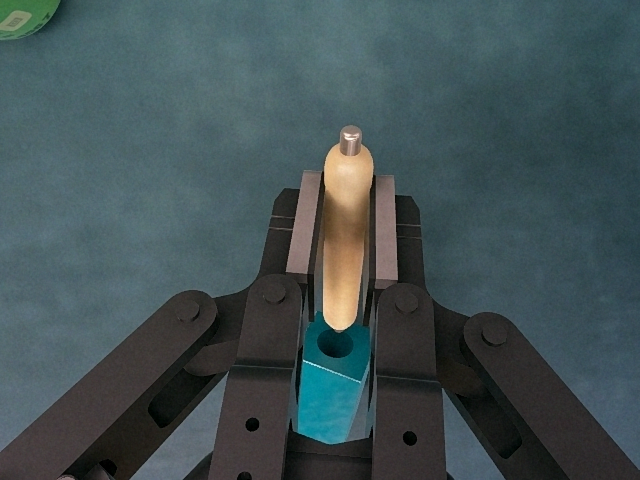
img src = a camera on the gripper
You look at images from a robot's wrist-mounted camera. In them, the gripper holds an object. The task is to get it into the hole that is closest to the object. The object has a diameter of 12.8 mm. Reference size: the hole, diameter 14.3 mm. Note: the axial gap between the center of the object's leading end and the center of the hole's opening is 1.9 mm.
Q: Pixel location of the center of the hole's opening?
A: (335, 343)

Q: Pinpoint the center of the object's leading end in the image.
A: (338, 329)

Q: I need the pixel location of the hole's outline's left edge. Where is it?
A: (317, 339)

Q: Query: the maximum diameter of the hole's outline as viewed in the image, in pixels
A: 37 px

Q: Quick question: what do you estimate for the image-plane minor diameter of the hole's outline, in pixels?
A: 28 px

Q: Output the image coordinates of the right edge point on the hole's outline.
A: (353, 347)

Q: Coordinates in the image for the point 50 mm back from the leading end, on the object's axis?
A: (343, 252)

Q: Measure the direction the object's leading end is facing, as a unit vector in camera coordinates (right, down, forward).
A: [0.00, 0.63, 0.78]

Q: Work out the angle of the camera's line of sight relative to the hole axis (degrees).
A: 41°

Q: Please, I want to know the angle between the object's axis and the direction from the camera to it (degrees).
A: 29°

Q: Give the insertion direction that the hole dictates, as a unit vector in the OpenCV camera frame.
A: [-0.12, 0.78, 0.61]

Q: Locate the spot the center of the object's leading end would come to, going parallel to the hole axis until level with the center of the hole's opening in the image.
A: (338, 332)

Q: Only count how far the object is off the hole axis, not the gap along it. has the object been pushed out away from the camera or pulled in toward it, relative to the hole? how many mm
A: pushed out away from the camera, 5.7 mm

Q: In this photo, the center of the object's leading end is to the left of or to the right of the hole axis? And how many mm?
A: Right, 0.2 mm

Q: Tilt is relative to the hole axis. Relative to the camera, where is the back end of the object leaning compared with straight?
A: Toward the camera

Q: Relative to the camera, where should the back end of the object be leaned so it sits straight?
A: Away from the camera

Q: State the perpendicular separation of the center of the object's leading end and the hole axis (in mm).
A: 5.7 mm
